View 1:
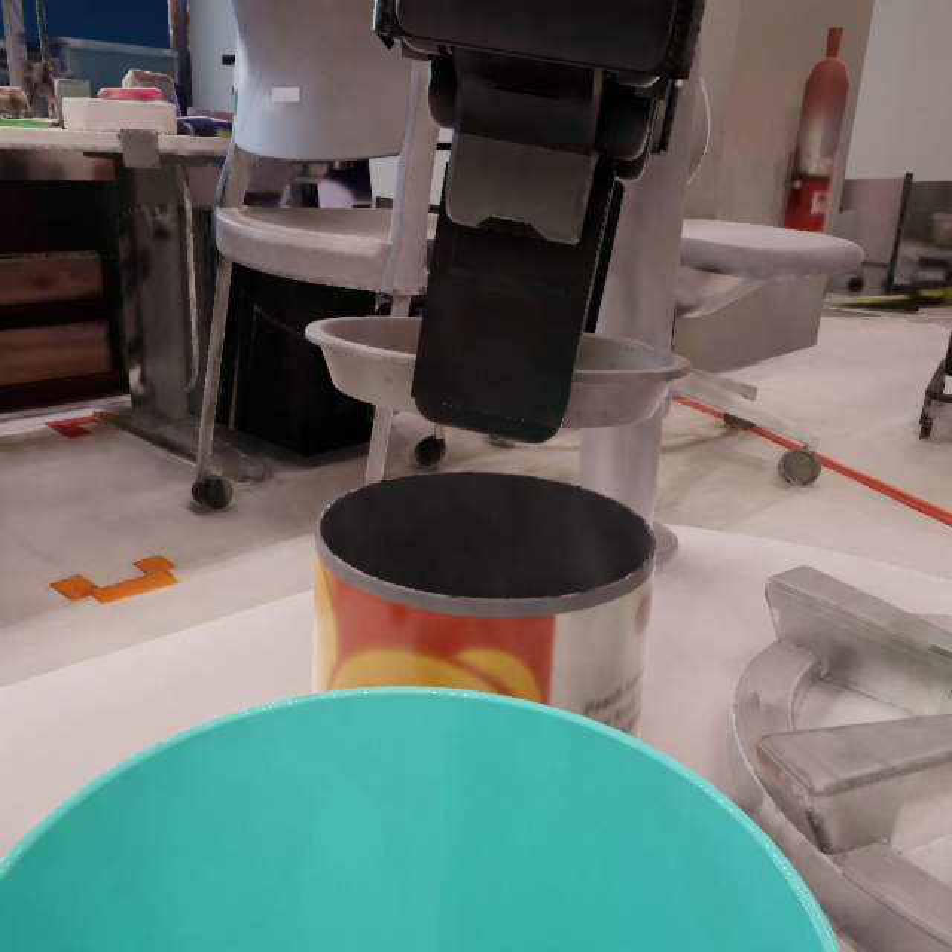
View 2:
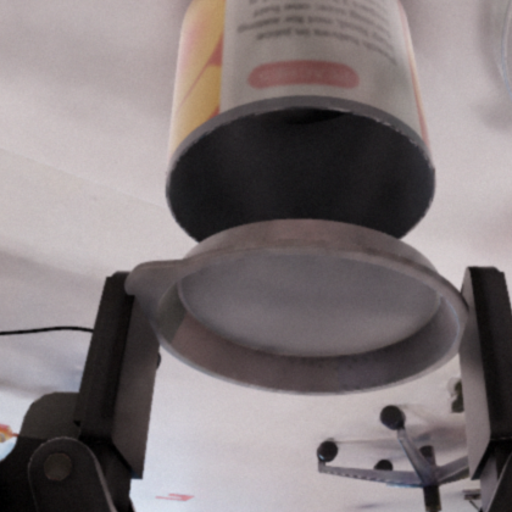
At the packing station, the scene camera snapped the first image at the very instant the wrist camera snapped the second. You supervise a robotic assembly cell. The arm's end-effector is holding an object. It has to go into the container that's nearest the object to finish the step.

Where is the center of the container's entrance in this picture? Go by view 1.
(486, 525)
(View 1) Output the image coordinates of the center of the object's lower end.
(493, 393)
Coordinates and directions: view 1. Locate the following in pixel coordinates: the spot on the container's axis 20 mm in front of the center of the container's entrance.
(491, 421)
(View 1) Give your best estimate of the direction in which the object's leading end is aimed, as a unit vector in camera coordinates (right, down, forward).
[-0.09, 0.96, 0.25]
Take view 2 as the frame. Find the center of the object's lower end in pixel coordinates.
(308, 297)
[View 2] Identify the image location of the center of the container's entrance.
(301, 200)
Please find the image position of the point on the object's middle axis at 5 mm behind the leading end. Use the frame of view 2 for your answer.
(307, 318)
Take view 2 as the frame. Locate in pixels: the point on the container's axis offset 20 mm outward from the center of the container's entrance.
(304, 276)
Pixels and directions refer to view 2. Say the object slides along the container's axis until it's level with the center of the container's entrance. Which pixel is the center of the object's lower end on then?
(303, 200)
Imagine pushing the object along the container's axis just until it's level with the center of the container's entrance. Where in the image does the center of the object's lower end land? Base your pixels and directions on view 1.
(486, 526)
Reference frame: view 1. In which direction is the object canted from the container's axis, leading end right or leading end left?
left
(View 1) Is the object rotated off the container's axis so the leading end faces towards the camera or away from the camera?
towards
